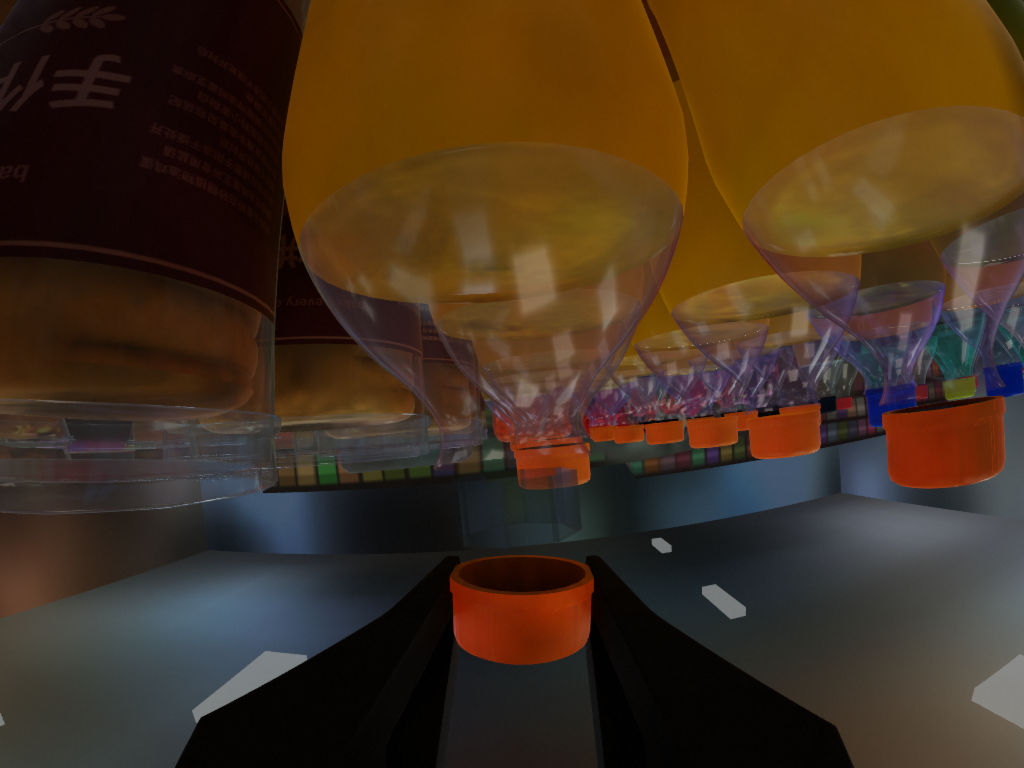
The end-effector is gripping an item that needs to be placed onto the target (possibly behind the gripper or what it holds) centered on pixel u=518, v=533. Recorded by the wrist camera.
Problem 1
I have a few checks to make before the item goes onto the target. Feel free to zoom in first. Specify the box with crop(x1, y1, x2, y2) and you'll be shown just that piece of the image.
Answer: crop(420, 480, 630, 690)
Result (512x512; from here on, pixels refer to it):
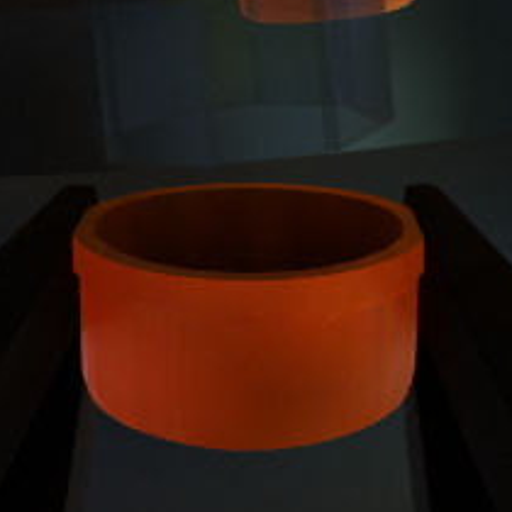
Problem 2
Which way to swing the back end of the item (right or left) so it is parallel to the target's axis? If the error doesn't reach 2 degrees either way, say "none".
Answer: right
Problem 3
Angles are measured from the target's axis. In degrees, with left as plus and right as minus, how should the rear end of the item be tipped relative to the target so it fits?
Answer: -5°
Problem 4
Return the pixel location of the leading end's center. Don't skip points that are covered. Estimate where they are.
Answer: (248, 225)
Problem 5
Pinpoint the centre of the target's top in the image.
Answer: (241, 131)
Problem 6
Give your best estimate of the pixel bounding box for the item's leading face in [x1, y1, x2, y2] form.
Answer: [71, 183, 426, 280]
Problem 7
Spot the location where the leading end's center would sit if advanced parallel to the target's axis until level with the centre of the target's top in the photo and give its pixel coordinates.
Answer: (239, 125)
